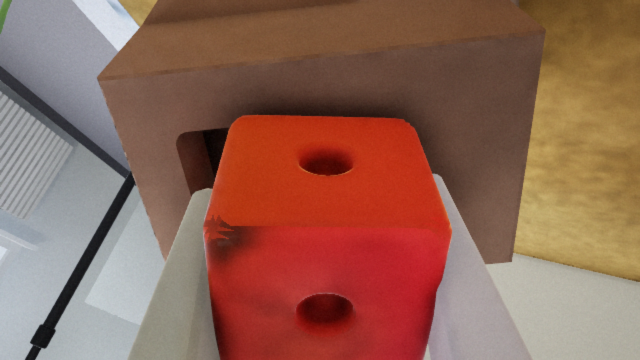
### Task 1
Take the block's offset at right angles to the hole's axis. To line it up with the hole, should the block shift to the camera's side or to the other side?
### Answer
the other side
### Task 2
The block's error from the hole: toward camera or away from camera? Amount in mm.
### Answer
Toward camera, 6 mm.
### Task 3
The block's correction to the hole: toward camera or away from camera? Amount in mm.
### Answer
Away from camera, 6 mm.
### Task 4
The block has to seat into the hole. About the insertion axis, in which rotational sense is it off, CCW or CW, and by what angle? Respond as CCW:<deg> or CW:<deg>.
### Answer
CW:8
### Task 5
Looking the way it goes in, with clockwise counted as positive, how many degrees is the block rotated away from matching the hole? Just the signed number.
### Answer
+8
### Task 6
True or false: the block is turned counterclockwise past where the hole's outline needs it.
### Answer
False
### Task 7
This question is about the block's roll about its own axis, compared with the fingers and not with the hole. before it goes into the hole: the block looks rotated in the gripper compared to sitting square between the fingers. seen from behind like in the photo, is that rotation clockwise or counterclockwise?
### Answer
clockwise
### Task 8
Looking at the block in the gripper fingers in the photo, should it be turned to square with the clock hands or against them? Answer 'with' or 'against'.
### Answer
against
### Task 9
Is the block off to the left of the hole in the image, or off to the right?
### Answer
It's off to the right.
